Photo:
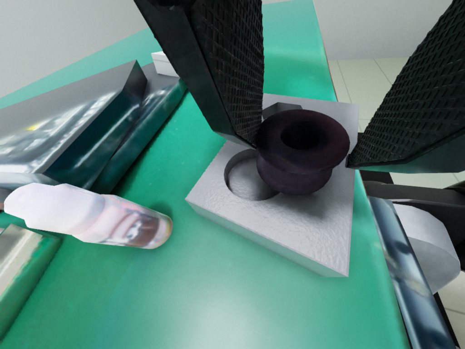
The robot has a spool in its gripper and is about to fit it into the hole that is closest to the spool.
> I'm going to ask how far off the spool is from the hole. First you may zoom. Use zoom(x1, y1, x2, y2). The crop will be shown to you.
zoom(170, 70, 400, 300)
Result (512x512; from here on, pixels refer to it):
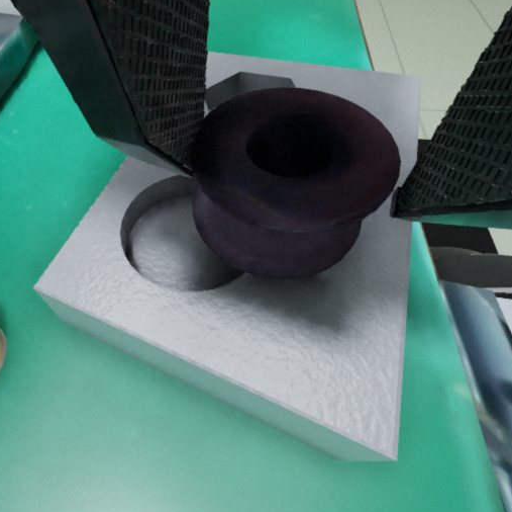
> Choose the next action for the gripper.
Shift the spool 17.4 mm left. Then slide it straight in.
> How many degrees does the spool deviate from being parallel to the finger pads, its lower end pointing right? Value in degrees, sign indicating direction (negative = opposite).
-3
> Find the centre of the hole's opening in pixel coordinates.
(190, 225)
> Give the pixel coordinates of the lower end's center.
(271, 206)
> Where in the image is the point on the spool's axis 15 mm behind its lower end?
(290, 152)
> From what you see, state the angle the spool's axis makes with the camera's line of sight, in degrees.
40°
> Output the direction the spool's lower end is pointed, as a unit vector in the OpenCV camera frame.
[0.13, 0.55, 0.82]
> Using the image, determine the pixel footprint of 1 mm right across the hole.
3.9
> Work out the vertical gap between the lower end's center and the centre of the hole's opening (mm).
12.4 mm
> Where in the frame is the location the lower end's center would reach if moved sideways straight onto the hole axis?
(190, 193)
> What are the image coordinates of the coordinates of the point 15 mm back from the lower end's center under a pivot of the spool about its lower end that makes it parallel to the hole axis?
(290, 151)
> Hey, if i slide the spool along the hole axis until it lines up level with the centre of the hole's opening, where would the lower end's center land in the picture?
(260, 239)
